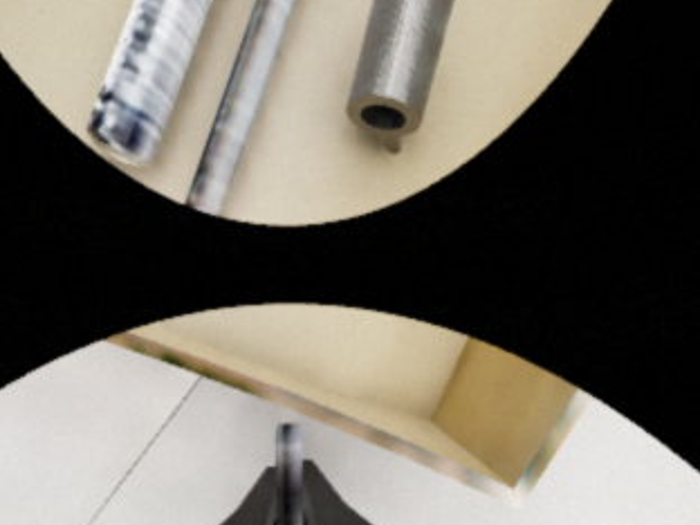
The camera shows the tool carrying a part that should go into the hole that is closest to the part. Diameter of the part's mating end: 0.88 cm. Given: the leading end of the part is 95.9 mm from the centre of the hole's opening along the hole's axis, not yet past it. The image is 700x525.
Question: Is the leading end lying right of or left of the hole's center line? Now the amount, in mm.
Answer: 4.8 mm left
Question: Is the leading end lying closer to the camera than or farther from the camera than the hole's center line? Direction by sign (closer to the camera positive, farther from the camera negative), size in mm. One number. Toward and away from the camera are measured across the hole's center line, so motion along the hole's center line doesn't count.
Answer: 7.7
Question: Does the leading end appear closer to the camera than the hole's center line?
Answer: yes
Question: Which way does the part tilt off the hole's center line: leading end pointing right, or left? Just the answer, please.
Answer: left
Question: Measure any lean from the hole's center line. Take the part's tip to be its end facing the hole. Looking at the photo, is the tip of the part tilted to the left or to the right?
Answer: To the left.
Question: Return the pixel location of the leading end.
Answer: [288, 423]
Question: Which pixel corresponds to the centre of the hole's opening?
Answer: [382, 117]
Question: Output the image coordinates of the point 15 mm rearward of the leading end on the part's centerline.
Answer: [289, 472]
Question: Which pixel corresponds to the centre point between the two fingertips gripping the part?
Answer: [289, 480]
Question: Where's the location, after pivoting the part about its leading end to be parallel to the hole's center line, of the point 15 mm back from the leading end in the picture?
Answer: [276, 469]
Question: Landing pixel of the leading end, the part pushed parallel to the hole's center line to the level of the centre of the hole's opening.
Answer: [370, 101]
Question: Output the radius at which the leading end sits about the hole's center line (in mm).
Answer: 9.1
